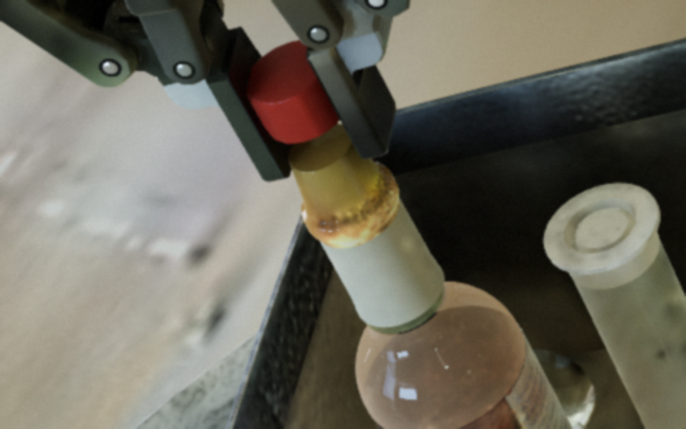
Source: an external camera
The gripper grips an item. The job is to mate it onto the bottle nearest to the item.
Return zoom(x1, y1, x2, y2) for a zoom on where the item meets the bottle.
zoom(200, 70, 390, 260)
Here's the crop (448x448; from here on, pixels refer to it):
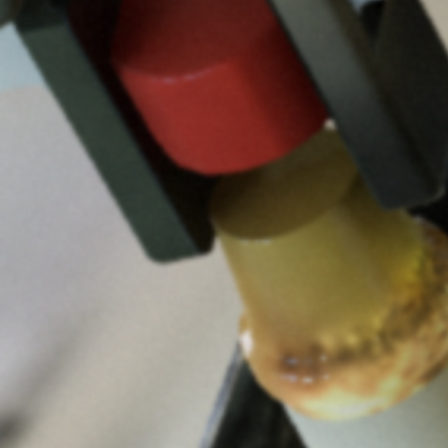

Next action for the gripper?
Shift the item 1.9 mm left and 2.6 mm to the near side. Then push it straight on.

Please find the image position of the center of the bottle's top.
(284, 182)

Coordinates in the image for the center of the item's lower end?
(258, 99)

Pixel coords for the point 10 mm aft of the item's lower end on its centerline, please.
(221, 32)

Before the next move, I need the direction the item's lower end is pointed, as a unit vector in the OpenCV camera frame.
[0.39, 0.70, 0.60]

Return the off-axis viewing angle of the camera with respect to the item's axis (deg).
55.7 degrees

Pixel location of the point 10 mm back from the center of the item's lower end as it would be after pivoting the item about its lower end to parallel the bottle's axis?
(221, 32)

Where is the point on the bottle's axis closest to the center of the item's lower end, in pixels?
(249, 119)

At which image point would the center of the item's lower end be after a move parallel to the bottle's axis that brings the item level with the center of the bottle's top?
(292, 162)
